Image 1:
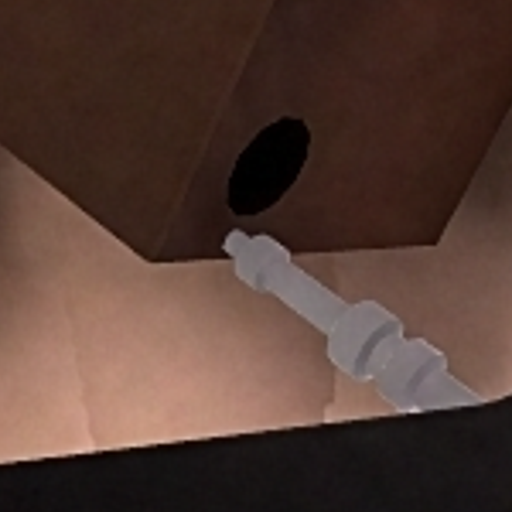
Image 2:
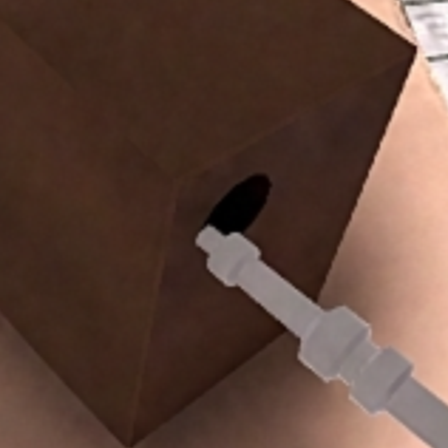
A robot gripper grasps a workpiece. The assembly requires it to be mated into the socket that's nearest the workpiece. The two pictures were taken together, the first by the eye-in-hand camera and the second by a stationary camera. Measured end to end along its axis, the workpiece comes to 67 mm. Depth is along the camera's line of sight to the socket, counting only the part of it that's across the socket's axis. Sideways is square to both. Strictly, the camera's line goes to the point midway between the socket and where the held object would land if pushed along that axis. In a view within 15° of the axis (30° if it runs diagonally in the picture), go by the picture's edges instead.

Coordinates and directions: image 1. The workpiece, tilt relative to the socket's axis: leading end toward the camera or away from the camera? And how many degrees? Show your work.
If it were straight, the workpiece would be seen about 60° from end-on
It's seen about 59° from end-on
Its tail end leans 60 - 59 = 1° toward the camera, so its leading end points away from the camera
Final answer: Away, 1°

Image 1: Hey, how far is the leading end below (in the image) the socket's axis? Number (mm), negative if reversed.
7.0

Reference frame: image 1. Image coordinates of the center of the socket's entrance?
(269, 167)

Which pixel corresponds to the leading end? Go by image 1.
(232, 240)

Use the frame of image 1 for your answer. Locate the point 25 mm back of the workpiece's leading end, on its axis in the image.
(446, 401)

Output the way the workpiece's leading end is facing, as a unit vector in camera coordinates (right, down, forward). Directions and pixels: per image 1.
[-0.74, -0.54, 0.40]

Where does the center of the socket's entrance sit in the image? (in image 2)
(235, 214)

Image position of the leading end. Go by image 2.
(204, 234)

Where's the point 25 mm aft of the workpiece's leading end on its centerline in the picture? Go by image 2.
(416, 408)

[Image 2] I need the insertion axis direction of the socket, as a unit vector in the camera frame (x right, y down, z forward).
[-0.74, -0.57, 0.36]

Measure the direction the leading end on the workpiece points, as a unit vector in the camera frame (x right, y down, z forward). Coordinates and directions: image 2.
[-0.76, -0.55, 0.35]

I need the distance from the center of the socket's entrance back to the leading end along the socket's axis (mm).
1.6 mm

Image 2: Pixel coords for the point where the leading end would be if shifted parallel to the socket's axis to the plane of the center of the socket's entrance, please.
(192, 224)

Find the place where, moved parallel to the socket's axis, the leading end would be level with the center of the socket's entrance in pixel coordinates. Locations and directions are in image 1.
(220, 231)

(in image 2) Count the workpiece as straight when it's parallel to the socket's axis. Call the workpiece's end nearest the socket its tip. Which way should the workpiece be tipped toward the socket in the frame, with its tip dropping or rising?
rising
